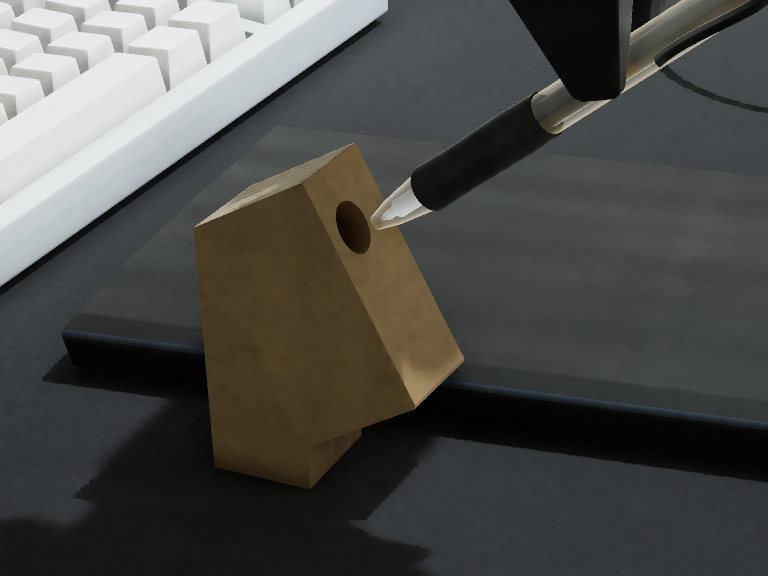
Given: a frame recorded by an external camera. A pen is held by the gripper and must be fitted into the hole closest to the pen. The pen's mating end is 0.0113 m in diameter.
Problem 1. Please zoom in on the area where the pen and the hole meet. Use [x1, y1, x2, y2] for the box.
[270, 80, 540, 350]
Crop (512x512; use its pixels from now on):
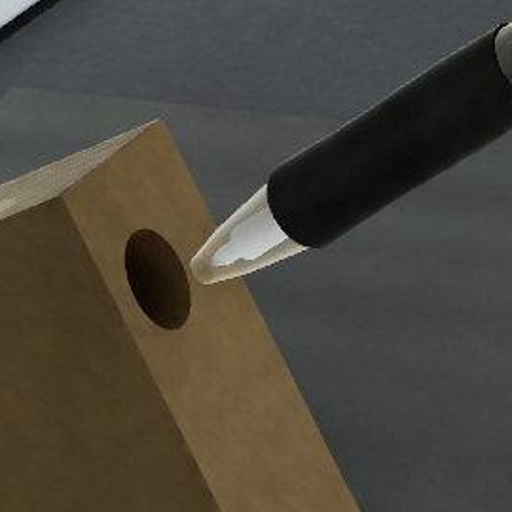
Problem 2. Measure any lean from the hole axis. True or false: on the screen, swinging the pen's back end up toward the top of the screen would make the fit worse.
True
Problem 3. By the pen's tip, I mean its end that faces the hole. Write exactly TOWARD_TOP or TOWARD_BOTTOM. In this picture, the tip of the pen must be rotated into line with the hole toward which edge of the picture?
TOWARD_TOP
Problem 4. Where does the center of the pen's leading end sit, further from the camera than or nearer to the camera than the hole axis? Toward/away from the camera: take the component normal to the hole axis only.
further
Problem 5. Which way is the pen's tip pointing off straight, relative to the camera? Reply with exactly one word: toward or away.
away
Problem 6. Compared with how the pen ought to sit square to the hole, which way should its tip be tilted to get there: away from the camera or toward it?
Toward it
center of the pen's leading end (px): (201, 270)
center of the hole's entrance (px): (157, 279)
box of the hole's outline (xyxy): [124, 228, 190, 330]
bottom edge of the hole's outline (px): (177, 329)
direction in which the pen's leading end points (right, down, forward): [-0.68, 0.42, 0.60]
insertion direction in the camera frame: [-0.79, 0.30, 0.53]
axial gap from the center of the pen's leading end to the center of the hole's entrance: 3.1 mm
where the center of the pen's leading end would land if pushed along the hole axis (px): (181, 278)
